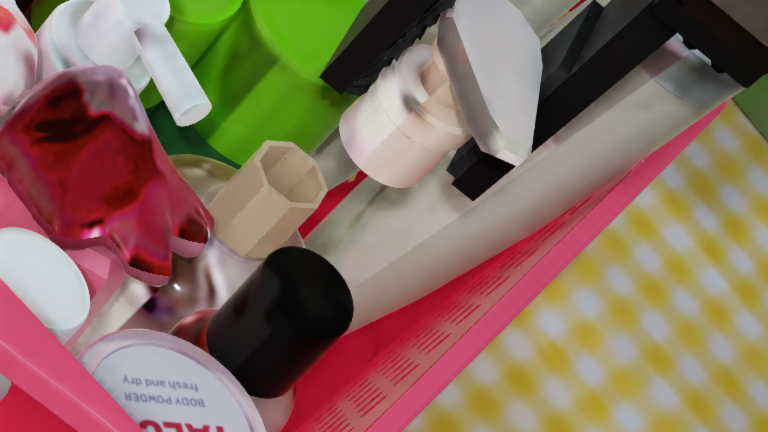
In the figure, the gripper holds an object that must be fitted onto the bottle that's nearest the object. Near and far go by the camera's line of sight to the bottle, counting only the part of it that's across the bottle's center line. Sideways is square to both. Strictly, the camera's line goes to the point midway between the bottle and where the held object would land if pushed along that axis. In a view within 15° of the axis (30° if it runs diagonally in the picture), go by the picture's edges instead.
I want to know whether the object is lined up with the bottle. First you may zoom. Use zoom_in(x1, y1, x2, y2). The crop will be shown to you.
zoom_in(200, 0, 580, 380)
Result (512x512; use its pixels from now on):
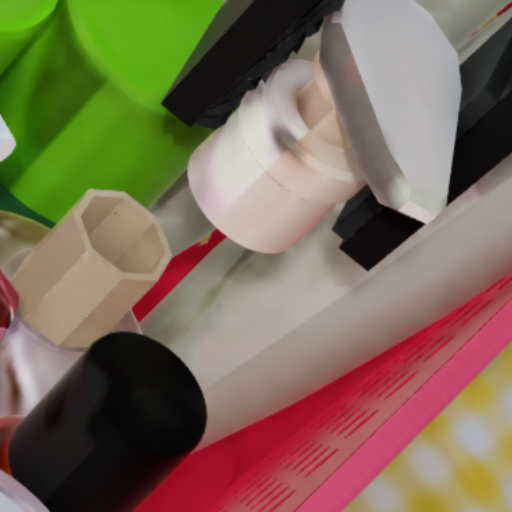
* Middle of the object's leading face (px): [245, 196]
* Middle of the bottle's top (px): [123, 235]
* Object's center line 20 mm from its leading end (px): [310, 128]
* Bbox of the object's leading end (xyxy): [187, 140, 303, 253]
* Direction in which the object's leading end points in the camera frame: [-0.55, 0.56, 0.63]
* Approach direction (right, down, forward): [-0.55, 0.55, 0.63]
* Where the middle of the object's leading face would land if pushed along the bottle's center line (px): [192, 251]
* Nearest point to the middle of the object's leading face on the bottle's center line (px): [175, 179]
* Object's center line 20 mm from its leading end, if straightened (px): [310, 129]
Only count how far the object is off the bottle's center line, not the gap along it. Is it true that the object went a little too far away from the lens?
Yes
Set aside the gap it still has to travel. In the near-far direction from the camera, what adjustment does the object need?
Move it nearer the camera.
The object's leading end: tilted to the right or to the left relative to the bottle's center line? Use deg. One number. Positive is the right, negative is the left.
0
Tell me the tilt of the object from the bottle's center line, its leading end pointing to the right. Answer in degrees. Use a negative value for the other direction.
0
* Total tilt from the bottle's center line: 1 deg
